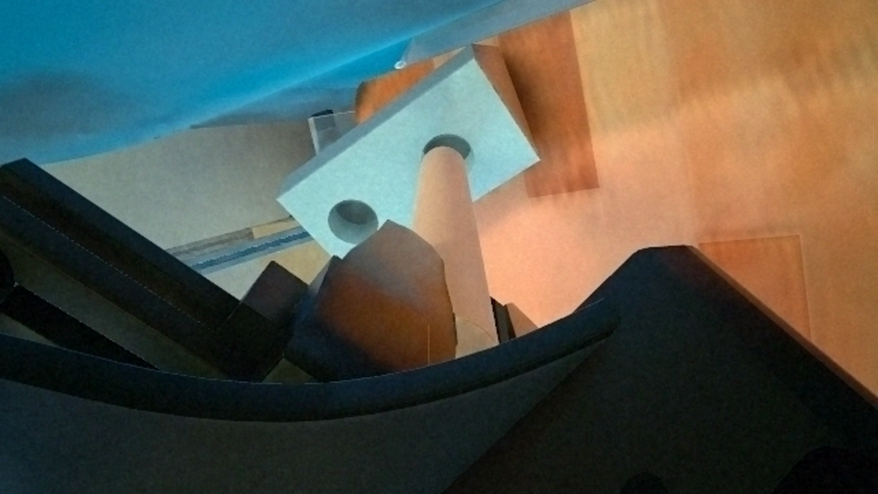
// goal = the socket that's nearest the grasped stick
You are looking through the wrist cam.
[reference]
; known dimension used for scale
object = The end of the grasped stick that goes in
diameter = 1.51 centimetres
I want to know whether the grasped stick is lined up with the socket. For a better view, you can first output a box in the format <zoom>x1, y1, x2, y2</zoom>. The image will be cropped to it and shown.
<zoom>330, 80, 520, 270</zoom>
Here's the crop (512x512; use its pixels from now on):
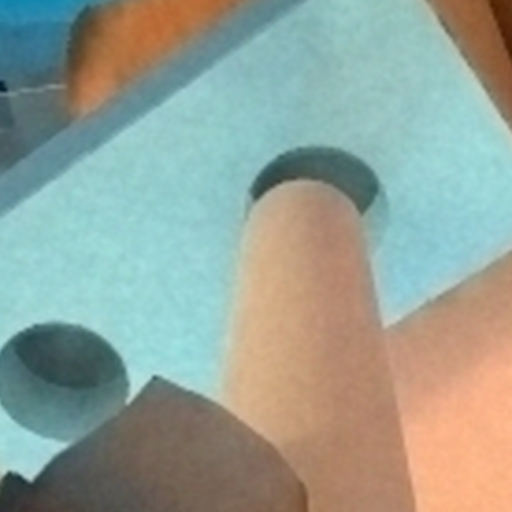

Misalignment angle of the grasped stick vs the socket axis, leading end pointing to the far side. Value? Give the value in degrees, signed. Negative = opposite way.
10

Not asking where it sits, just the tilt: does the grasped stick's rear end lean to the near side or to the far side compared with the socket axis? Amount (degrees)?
near side, 10°

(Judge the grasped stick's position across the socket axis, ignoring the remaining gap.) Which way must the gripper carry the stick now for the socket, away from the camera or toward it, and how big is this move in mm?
Away from the camera, 1.9 mm.

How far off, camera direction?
1.9 mm too close to the camera.
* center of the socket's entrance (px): (316, 214)
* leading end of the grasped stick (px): (304, 238)
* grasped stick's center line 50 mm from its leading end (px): (309, 366)
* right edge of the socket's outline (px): (389, 210)
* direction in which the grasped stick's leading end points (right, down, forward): [0.00, -0.37, 0.93]
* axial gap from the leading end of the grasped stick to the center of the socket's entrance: 12.0 mm
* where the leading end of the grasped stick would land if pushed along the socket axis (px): (302, 202)
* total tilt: 10°
